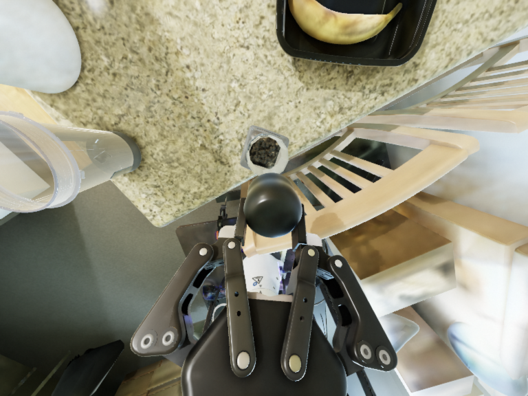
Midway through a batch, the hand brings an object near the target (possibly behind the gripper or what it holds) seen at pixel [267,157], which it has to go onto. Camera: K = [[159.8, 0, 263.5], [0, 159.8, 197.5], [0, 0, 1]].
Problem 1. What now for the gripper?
Swing the object's back end 2 deg to the right and 9 deg toward the top of the picture, pivoting on its leading end. Move the object 2.7 mm to the left and 35.0 mm toward the top of the picture. Then guide it straight on.
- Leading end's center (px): (270, 194)
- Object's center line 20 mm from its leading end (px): (272, 205)
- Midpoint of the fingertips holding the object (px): (271, 204)
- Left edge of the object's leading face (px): (247, 194)
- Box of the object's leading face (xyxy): [247, 172, 294, 213]
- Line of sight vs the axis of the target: 9 deg
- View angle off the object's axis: 30 deg
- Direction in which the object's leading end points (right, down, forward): [-0.02, -0.51, 0.86]
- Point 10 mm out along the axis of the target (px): (268, 159)
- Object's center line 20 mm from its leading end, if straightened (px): (273, 202)
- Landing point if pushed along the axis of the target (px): (270, 192)
